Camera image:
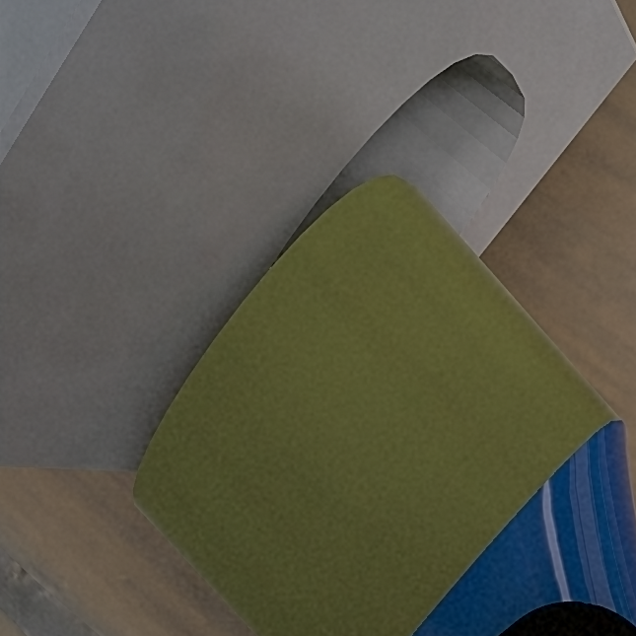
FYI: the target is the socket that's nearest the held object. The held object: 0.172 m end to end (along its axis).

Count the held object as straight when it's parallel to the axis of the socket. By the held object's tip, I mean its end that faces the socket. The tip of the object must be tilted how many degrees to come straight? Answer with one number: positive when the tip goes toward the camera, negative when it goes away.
-3°
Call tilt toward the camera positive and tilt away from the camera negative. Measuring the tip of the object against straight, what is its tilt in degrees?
+3°
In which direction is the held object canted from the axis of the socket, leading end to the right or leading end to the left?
left
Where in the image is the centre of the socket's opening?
(378, 243)
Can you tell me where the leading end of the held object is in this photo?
(288, 358)
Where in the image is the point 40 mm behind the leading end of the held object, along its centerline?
(506, 582)
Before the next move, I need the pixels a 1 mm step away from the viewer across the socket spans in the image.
4.8
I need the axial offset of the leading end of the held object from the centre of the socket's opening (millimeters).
4.8 mm
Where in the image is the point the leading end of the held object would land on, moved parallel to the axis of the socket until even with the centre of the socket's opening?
(268, 335)
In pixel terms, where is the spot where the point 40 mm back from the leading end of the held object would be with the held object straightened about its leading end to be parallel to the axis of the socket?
(491, 592)
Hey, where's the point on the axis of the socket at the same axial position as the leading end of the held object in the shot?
(400, 264)
